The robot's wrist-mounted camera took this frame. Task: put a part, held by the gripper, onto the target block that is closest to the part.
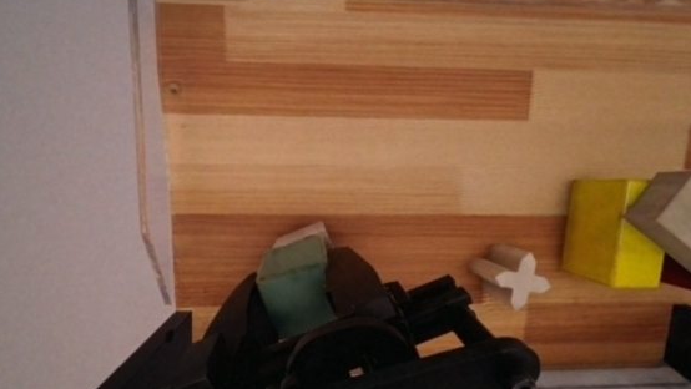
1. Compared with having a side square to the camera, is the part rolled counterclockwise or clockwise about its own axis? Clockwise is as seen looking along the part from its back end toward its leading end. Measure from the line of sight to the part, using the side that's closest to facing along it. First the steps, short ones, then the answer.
Across its leading end, its midline runs from (273, 276) to (328, 261)
Square to the camera, that would run from (272, 268) to (329, 268)
So it's rolled about 17° counterclockwise
So: counterclockwise
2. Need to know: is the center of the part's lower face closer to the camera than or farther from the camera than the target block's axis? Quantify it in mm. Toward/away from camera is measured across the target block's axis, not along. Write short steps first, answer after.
Leading end at (301, 268), target block at (308, 265)
Gap along the axis ≈ 3.1 mm
Pushed straight on, it lands at (301, 266)
Its miss has a component of 1.3 px farther from the camera
Scale that way ≈ 1.88 px/mm
Offset = 1.3 / 1.88 = 0.7 mm
So: farther, 0.7 mm
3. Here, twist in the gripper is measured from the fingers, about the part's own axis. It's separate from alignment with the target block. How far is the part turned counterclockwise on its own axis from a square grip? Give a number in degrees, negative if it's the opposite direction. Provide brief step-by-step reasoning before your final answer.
Across its leading end, its midline runs from (273, 276) to (328, 261)
Square in the fingers, that would run from (275, 279) to (327, 257)
So it's rolled about 8° clockwise
So: -8
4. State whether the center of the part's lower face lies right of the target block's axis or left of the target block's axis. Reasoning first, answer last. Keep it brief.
Leading end at (301, 268), target block at (308, 265)
Gap along the axis ≈ 3.1 mm
Pushed straight on, it lands at (301, 266)
Its miss has a component of 6.8 px left
Scale that way ≈ 1.93 px/mm
Offset = 6.8 / 1.93 = 3.5 mm
So: left
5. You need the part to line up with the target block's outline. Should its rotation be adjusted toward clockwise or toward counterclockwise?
It should be adjusted toward counterclockwise.
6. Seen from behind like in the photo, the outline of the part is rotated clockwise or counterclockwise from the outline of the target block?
clockwise
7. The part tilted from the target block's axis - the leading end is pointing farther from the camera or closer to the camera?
closer
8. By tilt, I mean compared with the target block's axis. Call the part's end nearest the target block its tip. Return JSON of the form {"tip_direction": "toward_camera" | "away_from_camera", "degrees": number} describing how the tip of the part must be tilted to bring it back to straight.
{"tip_direction": "away_from_camera", "degrees": 9}
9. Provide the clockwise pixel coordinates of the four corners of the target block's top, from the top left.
(269, 250), (325, 228), (345, 279), (291, 301)
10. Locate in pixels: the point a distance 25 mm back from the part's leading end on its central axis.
(300, 297)
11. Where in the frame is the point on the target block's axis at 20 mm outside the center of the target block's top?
(308, 279)
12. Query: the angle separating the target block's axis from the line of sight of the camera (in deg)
18 degrees
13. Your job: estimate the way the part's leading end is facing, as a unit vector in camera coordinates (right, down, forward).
[-0.05, -0.24, 0.97]
